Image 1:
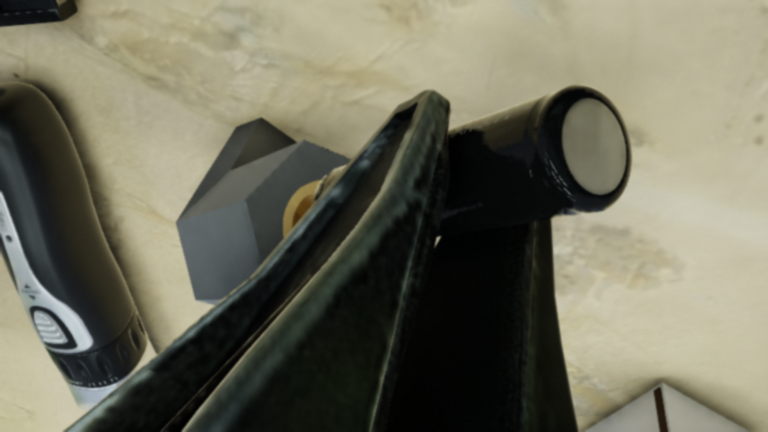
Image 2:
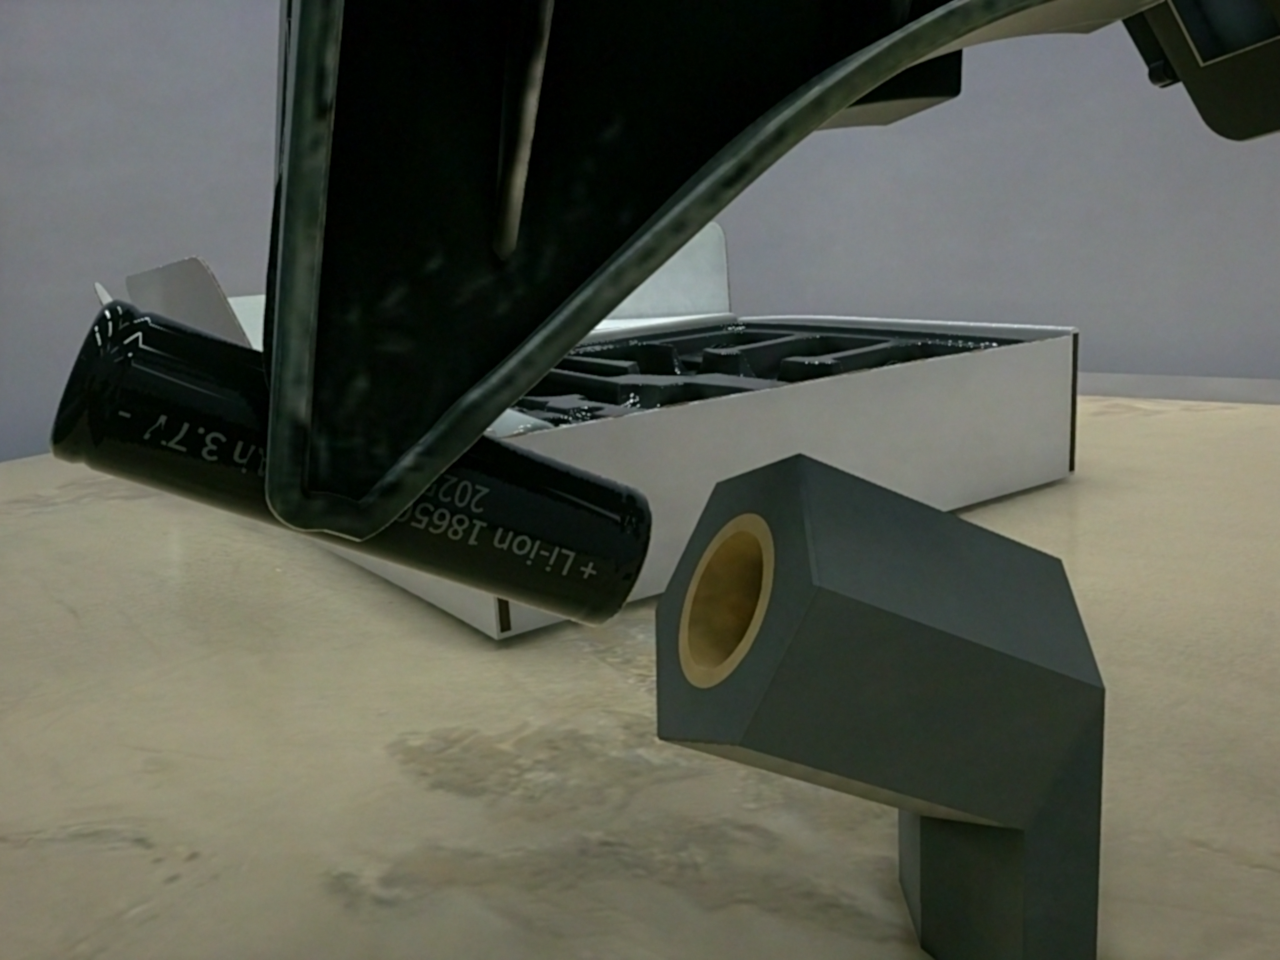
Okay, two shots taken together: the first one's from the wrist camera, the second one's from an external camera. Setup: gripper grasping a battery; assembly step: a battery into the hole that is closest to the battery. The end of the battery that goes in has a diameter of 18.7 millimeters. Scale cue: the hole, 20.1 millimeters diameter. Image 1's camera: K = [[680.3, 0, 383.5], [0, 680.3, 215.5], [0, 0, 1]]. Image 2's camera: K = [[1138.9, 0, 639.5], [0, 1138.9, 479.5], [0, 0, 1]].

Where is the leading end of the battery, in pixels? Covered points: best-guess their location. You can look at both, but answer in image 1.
[346, 208]
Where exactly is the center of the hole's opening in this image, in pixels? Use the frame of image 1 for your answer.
[328, 230]
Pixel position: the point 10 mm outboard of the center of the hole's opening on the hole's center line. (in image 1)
[350, 226]
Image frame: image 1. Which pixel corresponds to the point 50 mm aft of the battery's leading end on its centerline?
[509, 170]
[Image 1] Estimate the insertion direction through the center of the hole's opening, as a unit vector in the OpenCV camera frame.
[-0.58, 0.11, 0.81]
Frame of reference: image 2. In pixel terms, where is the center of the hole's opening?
[723, 599]
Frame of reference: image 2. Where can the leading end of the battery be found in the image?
[624, 560]
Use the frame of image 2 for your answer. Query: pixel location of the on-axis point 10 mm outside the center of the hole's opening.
[661, 577]
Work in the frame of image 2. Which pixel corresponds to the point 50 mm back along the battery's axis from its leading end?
[234, 423]
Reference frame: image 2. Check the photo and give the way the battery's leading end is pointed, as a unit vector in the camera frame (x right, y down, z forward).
[0.87, 0.33, 0.35]
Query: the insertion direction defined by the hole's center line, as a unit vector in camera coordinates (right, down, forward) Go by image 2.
[0.88, 0.33, 0.34]
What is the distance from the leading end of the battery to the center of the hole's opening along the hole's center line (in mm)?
18 mm
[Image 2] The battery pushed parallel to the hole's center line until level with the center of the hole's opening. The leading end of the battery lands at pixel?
[746, 602]
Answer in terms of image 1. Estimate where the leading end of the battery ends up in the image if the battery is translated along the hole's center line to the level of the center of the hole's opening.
[306, 218]
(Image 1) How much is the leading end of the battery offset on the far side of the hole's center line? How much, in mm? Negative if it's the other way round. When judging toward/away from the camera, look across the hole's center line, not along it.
-5
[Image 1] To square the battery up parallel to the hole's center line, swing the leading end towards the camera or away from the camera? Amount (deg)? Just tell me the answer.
towards, 1 degree
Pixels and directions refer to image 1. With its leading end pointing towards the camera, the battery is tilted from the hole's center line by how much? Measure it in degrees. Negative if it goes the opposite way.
-1
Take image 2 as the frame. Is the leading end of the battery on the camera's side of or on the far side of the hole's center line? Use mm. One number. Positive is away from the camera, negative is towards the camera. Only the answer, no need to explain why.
-7
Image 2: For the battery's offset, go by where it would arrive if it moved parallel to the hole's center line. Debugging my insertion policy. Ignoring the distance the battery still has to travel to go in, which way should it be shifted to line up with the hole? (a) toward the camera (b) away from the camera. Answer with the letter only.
b
